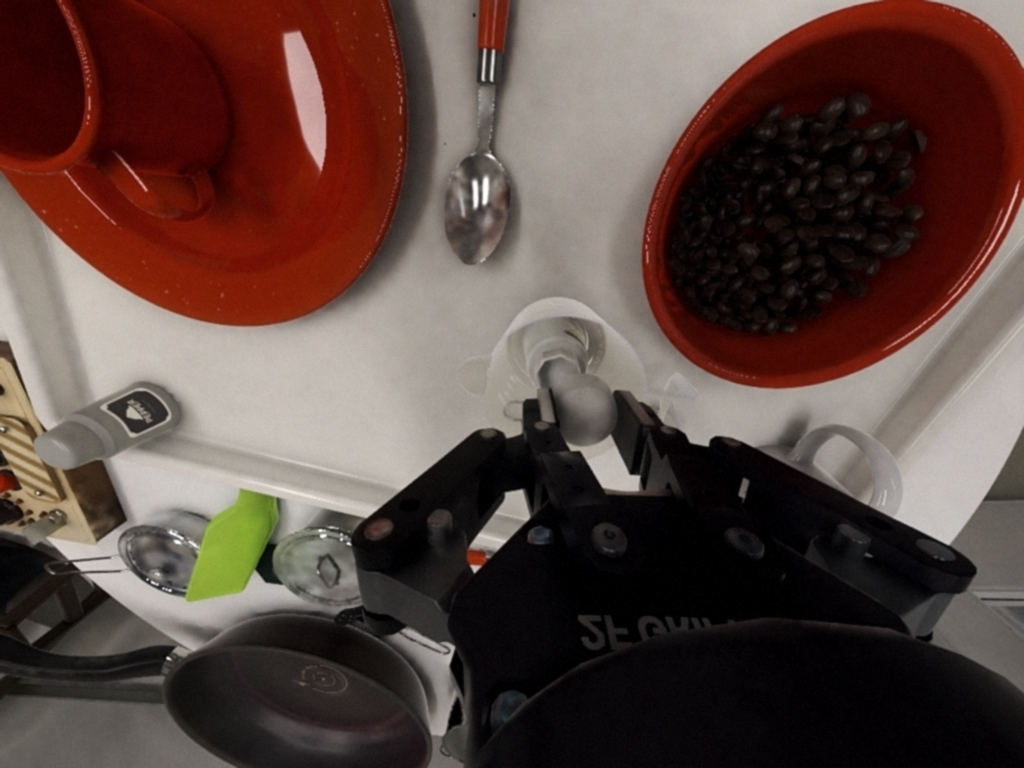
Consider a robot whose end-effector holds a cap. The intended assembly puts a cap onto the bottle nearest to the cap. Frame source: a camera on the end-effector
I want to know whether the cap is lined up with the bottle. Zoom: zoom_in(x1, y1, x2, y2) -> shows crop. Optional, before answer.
zoom_in(510, 330, 660, 480)
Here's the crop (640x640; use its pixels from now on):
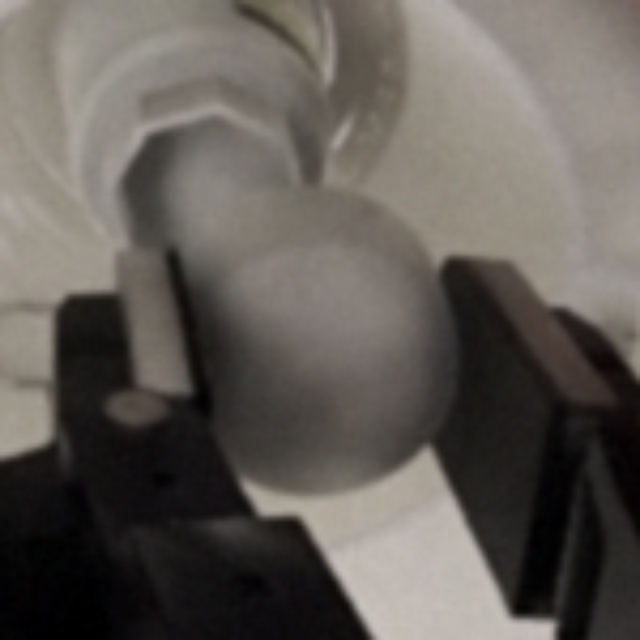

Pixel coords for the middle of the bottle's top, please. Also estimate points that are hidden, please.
(205,201)

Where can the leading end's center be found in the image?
(297,322)

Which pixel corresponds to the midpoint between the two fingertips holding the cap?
(296,336)

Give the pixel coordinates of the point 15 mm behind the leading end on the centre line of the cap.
(321,383)

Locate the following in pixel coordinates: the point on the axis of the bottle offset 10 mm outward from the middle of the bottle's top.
(208,233)

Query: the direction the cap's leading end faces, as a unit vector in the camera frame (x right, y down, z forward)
[0.01, -0.35, 0.94]

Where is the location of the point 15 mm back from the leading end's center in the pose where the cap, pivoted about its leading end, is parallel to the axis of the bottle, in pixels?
(311,391)

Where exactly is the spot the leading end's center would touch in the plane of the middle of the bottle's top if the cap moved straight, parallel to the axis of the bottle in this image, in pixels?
(276,222)

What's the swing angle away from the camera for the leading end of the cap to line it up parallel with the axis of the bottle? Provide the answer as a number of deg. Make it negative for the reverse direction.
-3

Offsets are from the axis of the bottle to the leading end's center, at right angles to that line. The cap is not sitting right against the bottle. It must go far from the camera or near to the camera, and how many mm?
Near to the camera, by 4 mm.

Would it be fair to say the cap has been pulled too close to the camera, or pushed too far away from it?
pushed

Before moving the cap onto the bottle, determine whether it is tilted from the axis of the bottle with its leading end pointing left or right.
Left
